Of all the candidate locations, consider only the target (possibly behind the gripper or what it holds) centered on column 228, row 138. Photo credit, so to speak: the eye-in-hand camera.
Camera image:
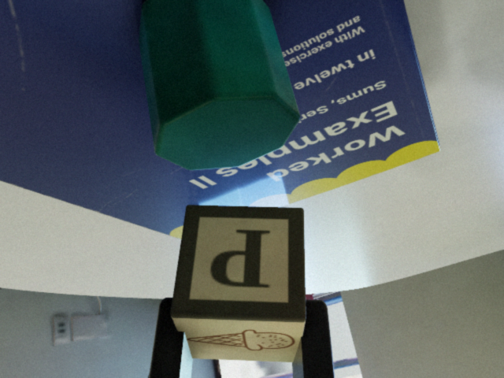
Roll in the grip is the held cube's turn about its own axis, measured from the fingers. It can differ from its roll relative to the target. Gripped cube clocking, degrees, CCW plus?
+2°

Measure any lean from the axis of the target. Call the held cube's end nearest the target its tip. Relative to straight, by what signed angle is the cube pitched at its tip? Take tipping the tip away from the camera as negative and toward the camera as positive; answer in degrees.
-14°

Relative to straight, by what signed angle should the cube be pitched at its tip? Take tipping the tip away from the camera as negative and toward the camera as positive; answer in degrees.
+14°

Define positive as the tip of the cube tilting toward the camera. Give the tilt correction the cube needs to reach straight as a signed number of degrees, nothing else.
14

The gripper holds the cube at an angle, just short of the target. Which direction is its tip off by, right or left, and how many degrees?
Right, 13 degrees

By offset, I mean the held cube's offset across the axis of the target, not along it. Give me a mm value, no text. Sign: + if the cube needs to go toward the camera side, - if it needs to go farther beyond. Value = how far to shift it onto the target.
8.7

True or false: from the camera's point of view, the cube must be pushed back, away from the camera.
False
